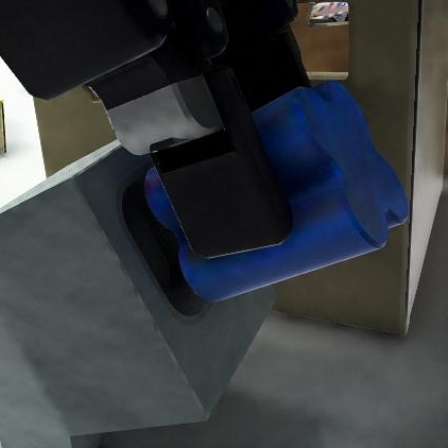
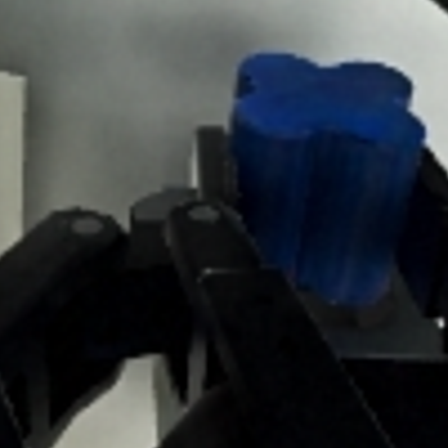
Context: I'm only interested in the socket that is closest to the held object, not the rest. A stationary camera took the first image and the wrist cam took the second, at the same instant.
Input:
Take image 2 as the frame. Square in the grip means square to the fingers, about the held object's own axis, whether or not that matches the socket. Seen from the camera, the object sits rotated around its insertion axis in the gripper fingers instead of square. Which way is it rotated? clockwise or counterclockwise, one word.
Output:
clockwise

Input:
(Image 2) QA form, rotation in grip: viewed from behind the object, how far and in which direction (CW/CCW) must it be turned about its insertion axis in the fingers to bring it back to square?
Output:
7° CCW

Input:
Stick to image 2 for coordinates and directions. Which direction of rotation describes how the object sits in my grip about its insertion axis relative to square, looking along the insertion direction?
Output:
Clockwise

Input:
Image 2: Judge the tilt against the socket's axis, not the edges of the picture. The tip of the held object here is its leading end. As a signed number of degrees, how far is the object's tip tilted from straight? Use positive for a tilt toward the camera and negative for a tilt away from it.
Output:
-3°

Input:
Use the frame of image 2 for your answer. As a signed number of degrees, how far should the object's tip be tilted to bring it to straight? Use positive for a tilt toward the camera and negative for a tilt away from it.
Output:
+3°

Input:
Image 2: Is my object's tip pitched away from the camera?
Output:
Yes.

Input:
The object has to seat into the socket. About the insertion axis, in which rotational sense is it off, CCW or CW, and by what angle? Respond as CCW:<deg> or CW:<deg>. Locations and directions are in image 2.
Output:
CW:10

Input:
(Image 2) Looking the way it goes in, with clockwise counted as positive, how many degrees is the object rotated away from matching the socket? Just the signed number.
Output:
+10
